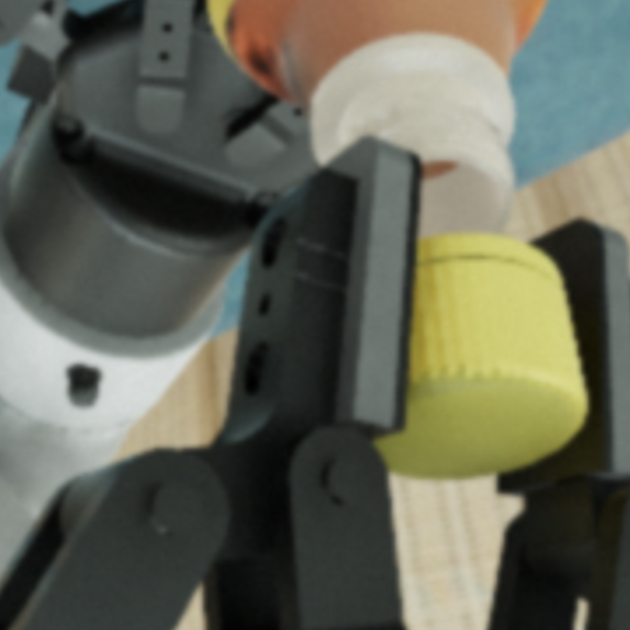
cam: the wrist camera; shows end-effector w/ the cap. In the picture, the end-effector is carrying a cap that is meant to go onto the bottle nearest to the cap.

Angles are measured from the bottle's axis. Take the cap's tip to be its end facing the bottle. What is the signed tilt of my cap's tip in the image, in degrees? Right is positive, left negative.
4°
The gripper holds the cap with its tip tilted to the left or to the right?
The tip is tilted to the right.
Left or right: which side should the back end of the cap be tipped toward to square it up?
Right
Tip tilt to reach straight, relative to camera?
4° away from the camera.
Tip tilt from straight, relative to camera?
4° toward the camera.
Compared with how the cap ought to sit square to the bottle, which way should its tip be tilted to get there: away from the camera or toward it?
Away from the camera
